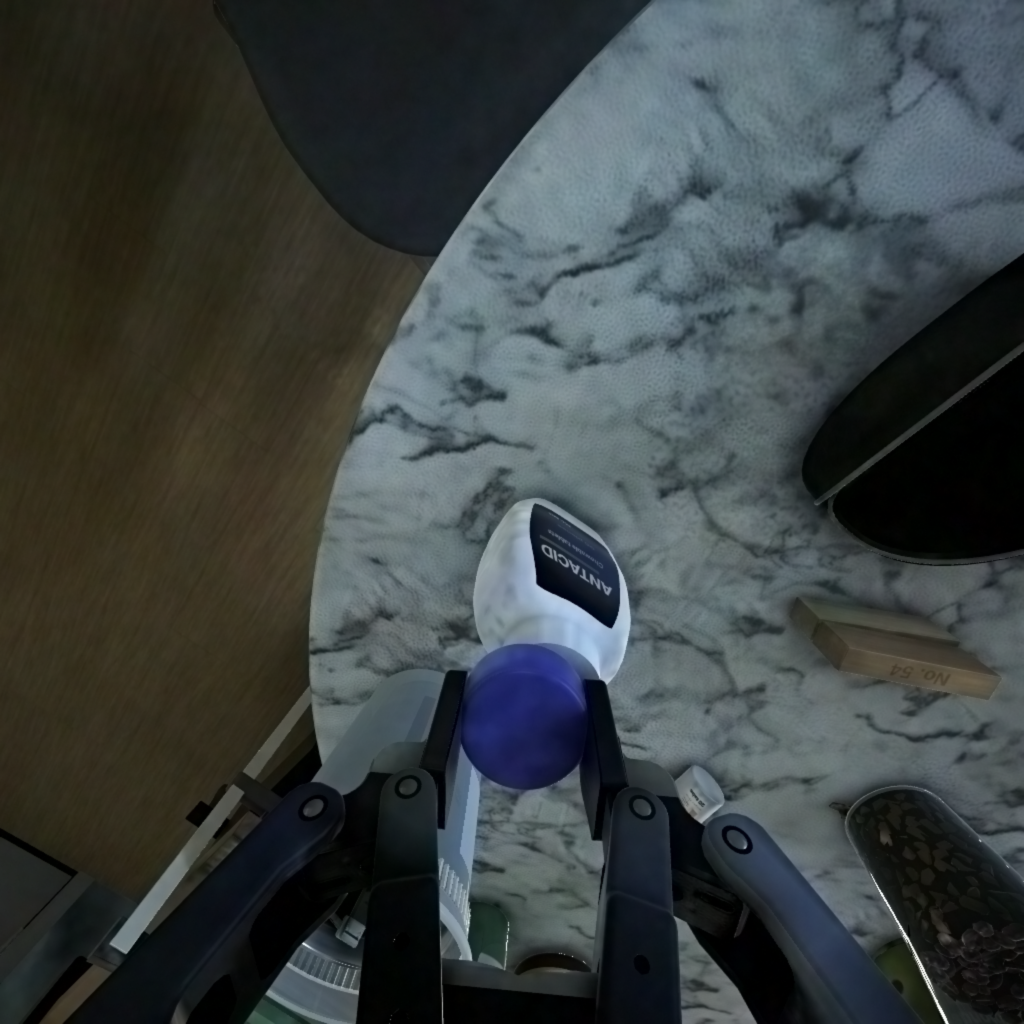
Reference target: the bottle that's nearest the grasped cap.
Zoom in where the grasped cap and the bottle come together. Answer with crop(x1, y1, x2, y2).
crop(400, 530, 670, 800)
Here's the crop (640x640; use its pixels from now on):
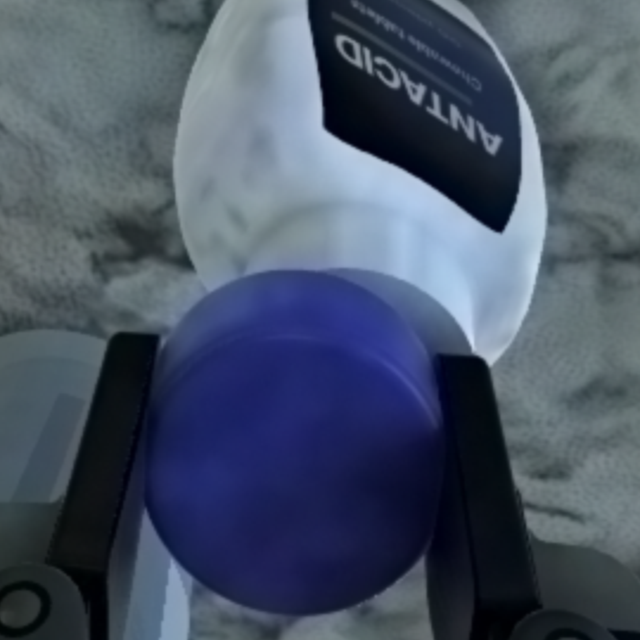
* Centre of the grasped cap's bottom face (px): [294, 406]
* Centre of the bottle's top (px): [349, 379]
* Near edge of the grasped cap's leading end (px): [303, 267]
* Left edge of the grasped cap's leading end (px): [148, 395]
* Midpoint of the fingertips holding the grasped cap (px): [294, 394]
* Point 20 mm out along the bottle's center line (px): [345, 493]
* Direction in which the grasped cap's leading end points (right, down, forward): [0.04, -0.14, 0.99]
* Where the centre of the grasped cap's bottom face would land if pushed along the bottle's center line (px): [297, 384]
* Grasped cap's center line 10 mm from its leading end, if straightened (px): [288, 463]

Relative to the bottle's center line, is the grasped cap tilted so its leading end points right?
No

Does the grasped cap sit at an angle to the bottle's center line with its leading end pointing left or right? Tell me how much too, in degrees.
3° left

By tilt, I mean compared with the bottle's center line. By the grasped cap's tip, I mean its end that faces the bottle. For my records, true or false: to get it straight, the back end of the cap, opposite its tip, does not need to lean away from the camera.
False

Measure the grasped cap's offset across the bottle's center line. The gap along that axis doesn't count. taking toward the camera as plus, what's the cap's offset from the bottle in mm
-2 mm
